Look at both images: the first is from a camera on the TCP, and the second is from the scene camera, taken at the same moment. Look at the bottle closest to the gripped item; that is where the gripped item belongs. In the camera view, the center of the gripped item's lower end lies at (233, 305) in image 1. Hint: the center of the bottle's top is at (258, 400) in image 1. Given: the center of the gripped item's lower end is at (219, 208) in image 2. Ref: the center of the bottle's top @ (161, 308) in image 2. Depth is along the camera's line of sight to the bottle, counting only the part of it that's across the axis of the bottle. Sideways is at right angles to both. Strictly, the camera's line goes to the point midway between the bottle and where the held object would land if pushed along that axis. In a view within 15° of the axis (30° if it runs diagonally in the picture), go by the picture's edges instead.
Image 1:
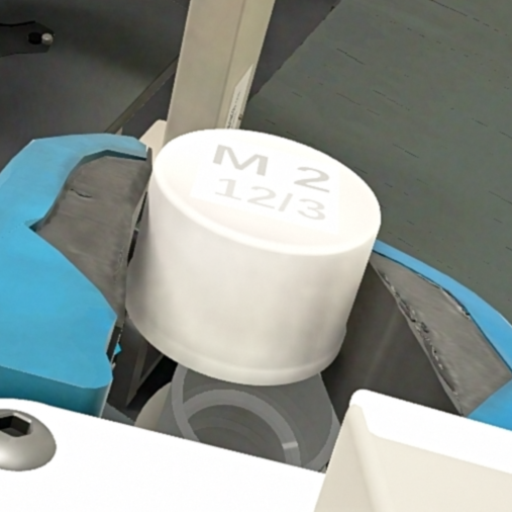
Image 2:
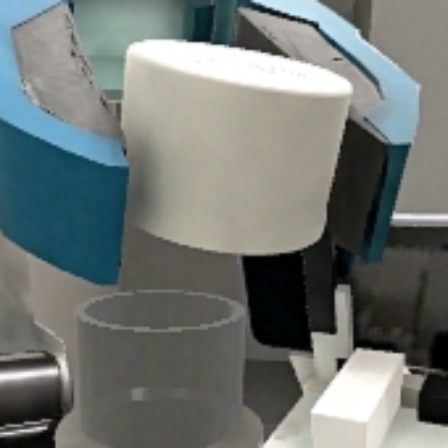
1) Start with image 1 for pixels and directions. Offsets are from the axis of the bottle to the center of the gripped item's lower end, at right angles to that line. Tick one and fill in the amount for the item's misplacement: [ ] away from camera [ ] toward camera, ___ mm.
Away from camera, 3 mm
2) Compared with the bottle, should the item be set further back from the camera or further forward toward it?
Further forward
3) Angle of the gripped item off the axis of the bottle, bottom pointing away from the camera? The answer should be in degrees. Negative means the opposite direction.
-17
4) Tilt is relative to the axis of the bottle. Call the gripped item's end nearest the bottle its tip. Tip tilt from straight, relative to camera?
17° toward the camera.
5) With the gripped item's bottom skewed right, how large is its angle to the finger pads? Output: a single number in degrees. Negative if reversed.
2
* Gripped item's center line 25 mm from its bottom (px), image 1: (266, 191)
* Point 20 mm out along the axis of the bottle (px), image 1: (284, 347)
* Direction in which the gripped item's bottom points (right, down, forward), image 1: [-0.20, 0.85, 0.49]
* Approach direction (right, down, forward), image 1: [-0.18, 0.66, 0.72]
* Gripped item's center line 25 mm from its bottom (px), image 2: (240, 74)
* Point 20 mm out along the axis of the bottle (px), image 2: (160, 210)
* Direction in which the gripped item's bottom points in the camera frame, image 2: [-0.16, 0.85, 0.50]
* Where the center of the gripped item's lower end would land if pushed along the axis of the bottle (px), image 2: (217, 311)
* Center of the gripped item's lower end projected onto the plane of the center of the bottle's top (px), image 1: (211, 364)
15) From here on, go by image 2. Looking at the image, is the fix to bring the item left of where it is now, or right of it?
The fix is to bring it left.
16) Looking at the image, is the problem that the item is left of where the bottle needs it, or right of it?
It's right of it.
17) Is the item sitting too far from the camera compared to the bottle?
No
